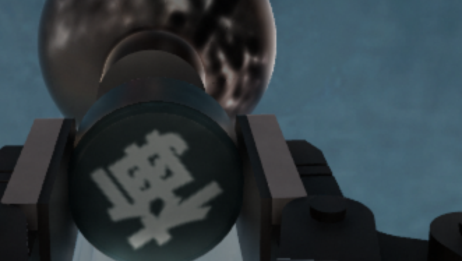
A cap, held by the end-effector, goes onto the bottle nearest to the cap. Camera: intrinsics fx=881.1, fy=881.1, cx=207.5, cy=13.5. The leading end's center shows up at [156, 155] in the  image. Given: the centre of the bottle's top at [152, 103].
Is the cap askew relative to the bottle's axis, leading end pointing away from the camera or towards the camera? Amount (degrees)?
0°
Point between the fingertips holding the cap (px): [156, 181]
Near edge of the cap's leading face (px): [161, 76]
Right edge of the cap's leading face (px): [238, 159]
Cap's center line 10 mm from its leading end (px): [156, 178]
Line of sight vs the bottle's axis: 19°
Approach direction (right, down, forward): [-0.04, -0.23, 0.97]
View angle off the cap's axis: 22°
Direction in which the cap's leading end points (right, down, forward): [-0.05, -0.23, 0.97]
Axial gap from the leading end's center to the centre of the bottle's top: 33.2 mm
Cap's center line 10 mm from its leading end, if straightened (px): [155, 177]
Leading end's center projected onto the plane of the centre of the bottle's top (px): [159, 96]
